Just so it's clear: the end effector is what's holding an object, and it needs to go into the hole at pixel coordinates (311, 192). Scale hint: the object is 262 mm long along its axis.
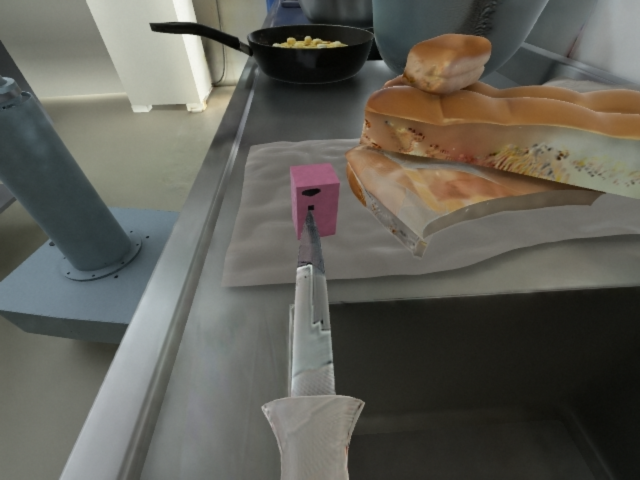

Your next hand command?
Tilt the object's tail end 9° to the right and 7° further from the camera, pivoting on its leading end. Shift the object 5.9 mm to the right and 2.5 mm nearer to the camera. Then guide it straight in.
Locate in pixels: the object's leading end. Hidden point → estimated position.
[309, 211]
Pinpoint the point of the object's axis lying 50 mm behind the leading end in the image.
[310, 254]
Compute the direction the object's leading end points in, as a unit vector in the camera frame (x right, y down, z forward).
[-0.04, -0.64, 0.76]
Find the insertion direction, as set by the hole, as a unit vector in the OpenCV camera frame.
[-0.22, -0.68, 0.70]
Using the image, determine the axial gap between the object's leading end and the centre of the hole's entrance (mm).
18.5 mm
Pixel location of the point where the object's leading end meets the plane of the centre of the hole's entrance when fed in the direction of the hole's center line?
[305, 197]
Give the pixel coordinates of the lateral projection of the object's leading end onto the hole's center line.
[316, 206]
